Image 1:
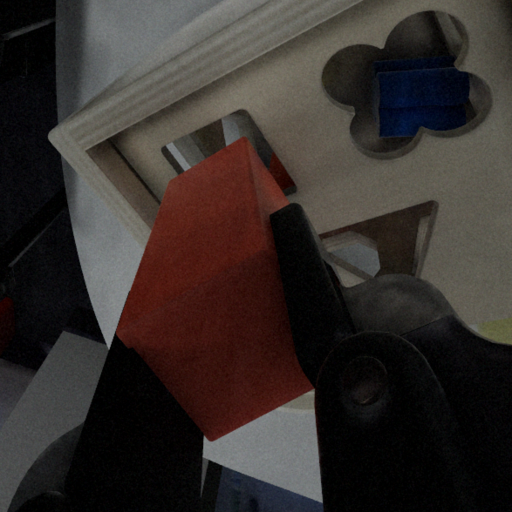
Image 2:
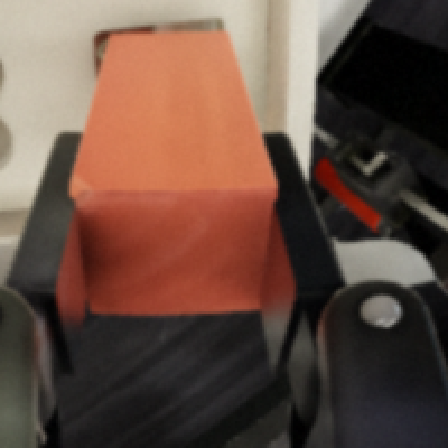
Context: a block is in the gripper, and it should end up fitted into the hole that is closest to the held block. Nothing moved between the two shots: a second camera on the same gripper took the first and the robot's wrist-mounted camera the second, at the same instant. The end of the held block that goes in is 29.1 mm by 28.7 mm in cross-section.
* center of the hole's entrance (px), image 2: (162, 87)

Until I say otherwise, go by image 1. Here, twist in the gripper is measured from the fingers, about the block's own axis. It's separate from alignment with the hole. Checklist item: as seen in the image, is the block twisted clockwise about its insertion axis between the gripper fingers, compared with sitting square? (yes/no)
No

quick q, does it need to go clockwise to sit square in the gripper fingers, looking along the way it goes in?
yes
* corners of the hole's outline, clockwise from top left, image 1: (158, 148), (244, 106), (299, 191), (214, 222)
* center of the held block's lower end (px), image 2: (170, 84)

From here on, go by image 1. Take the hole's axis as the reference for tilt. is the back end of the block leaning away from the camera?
no

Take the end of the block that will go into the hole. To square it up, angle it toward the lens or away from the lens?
Toward the lens
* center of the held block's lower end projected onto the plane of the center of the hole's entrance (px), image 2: (161, 73)

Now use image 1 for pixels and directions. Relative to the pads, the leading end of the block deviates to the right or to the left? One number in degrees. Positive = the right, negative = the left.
0
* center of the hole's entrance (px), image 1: (228, 169)

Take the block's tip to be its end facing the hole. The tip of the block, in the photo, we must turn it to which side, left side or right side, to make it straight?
right
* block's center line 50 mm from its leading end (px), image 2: (176, 219)
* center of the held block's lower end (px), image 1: (230, 193)

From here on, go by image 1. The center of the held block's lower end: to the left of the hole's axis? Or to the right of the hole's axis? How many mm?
right, 3 mm

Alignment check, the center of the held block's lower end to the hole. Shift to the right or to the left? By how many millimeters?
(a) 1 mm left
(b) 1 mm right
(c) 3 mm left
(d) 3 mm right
c

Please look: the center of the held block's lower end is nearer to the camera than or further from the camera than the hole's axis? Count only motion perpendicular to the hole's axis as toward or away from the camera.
further
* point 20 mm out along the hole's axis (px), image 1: (213, 209)
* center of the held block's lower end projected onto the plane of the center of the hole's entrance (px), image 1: (235, 178)
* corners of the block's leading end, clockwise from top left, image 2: (109, 32), (229, 27), (227, 129), (116, 133)

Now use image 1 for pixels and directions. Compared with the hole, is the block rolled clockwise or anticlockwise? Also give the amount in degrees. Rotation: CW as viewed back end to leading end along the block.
anticlockwise, 1 degree
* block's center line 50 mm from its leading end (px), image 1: (232, 309)

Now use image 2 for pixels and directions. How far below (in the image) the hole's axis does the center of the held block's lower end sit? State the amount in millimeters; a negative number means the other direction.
-4

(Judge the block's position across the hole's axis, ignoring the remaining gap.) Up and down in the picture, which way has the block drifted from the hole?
Up
